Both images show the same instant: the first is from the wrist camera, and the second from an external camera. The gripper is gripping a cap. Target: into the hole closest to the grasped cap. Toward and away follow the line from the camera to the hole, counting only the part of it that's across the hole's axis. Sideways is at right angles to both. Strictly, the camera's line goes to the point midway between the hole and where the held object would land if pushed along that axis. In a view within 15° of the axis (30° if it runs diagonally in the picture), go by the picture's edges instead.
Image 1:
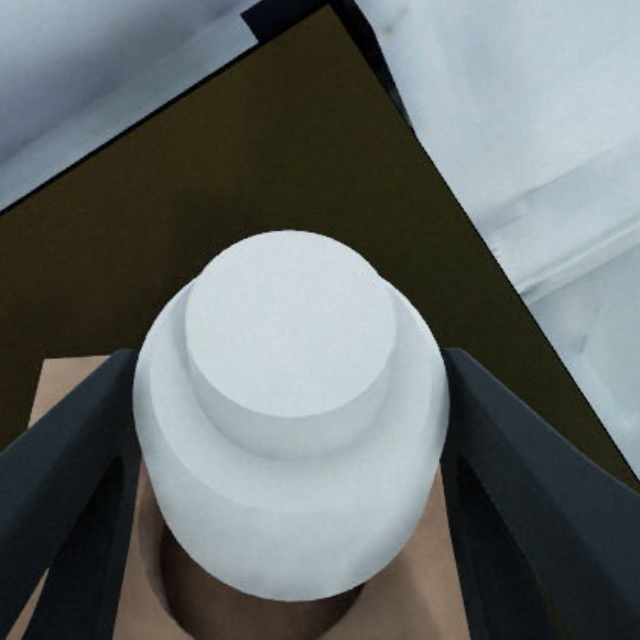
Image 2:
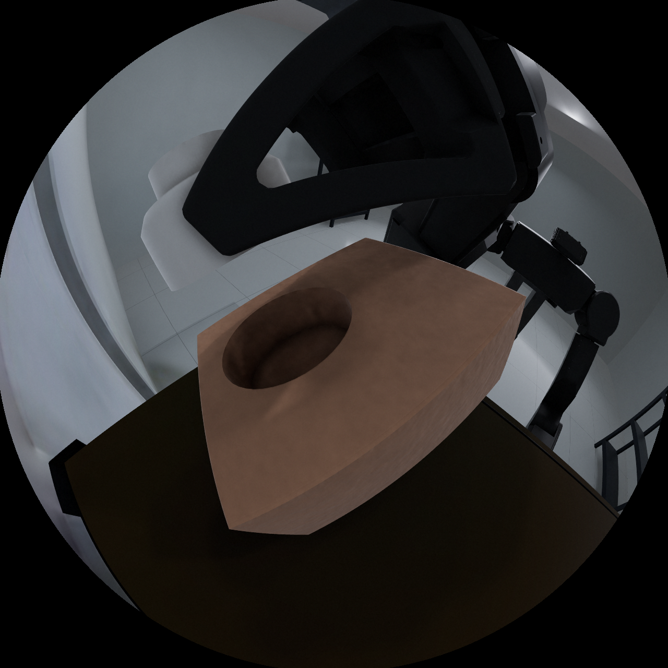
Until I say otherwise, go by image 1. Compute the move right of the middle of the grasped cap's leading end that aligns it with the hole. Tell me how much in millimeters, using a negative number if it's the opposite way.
-8

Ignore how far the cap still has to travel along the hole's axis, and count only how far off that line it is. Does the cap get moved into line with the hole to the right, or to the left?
left

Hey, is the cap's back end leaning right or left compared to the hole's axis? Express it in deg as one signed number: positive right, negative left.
3

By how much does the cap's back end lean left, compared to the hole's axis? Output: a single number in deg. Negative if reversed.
-3
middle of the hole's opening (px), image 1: [258, 505]
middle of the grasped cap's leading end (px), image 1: [290, 433]
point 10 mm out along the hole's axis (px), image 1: [252, 485]
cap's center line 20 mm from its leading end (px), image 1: [288, 369]
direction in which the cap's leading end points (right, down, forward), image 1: [0.03, 0.69, 0.72]
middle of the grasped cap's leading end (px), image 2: [235, 246]
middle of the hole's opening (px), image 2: [282, 329]
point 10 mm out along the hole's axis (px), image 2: [268, 306]
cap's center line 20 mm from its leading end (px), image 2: [207, 190]
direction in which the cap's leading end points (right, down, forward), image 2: [0.32, 0.73, 0.60]
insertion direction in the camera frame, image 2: [0.29, 0.71, 0.65]
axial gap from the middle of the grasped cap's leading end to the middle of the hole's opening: 30 mm
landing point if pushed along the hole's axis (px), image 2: [275, 319]
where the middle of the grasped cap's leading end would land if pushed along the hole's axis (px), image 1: [300, 503]

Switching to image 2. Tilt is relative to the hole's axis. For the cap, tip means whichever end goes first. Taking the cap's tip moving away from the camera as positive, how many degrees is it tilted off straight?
-3°

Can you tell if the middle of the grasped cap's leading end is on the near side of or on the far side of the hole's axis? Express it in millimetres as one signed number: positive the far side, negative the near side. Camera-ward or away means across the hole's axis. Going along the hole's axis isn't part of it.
8

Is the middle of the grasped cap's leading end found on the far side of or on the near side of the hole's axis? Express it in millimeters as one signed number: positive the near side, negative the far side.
-8
